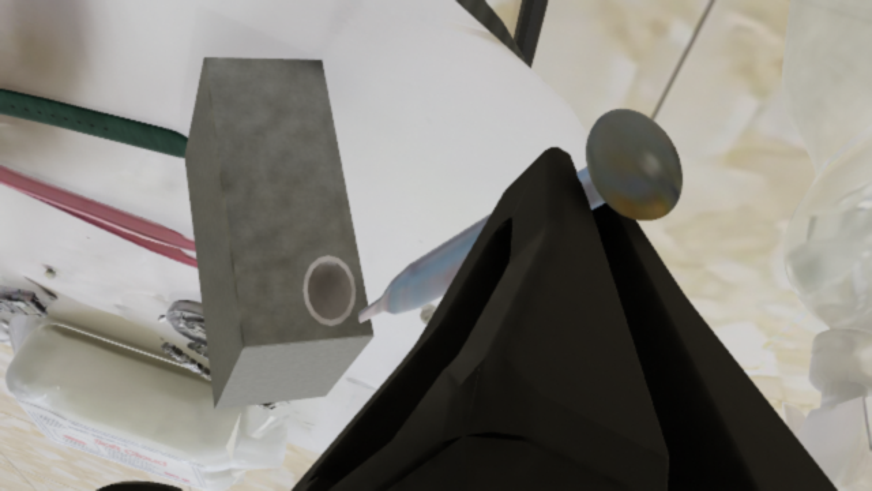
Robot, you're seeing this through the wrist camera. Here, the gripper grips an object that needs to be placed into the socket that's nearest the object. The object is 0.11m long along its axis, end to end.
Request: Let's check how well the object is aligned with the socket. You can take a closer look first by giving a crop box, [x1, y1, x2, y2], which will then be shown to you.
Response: [250, 220, 440, 410]
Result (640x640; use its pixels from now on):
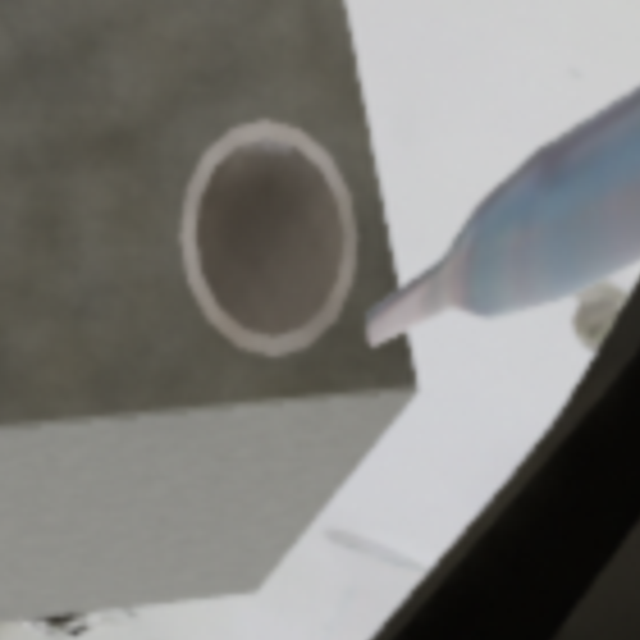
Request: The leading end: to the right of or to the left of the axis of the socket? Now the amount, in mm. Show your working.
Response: Leading end at [372, 327], socket at [270, 236]
Gap along the axis ≈ 2.4 mm
Pushed straight in, it lands at [364, 338]
Its miss has a component of 98.9 px to the right
Scale that way ≈ 13.53 px/mm
Offset = 98.9 / 13.53 = 7.3 mm
Answer: 7.3 mm right
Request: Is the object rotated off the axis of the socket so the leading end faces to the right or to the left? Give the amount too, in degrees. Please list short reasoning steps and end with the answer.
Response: Leading end at [372, 327]
30 mm back along its center line: [542, 234]
If it were straight, that would be at [492, 163]
The difference has a component of 53.6 px to the right
At about 15.15 px/mm, that's 53.6 / 15.15 = 3.5 mm
Its back end leans asin(3.5 / 30) = 7° that way, so its leading end points to the left
Answer: 7° left
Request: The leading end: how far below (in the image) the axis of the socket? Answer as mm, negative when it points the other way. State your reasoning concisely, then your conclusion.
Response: Leading end at [372, 327], socket at [270, 236]
Gap along the axis ≈ 2.4 mm
Pushed straight in, it lands at [364, 338]
Its miss has a component of 90.3 px toward the bottom of the picture
Scale that way ≈ 12.78 px/mm
Offset = 90.3 / 12.78 = 7.1 mm
Answer: 7.1
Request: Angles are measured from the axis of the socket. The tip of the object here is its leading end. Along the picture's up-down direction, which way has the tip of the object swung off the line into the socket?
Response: Upward
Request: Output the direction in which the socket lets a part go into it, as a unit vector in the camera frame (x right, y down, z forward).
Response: [-0.32, 0.41, 0.85]
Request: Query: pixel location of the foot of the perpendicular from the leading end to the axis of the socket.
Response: [277, 223]
